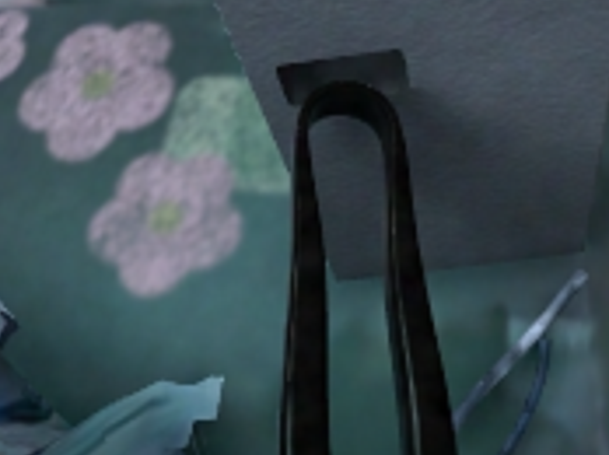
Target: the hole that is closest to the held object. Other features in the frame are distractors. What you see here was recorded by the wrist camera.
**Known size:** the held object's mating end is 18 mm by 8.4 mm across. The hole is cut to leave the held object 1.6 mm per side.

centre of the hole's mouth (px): (344, 78)
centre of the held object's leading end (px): (343, 93)
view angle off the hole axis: 52°
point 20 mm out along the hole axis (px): (349, 181)
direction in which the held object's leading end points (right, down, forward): [-0.06, -0.87, 0.48]
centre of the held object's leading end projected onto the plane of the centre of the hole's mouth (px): (342, 79)
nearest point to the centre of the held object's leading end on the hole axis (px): (344, 93)
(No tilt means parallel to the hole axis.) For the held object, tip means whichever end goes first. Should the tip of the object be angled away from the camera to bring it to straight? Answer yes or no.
yes
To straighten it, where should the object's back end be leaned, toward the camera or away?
It should be leaned toward the camera.
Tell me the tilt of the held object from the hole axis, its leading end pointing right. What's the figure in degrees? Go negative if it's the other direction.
-1
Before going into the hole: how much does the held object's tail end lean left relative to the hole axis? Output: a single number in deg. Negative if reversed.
-1
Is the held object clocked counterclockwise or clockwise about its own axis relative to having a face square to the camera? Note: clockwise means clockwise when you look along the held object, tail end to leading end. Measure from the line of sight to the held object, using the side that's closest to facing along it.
clockwise
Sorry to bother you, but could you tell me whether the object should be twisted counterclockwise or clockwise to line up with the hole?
Counterclockwise
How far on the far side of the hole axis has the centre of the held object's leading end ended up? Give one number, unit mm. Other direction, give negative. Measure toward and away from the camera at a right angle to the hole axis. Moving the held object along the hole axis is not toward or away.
0.1
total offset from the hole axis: 0.2 mm
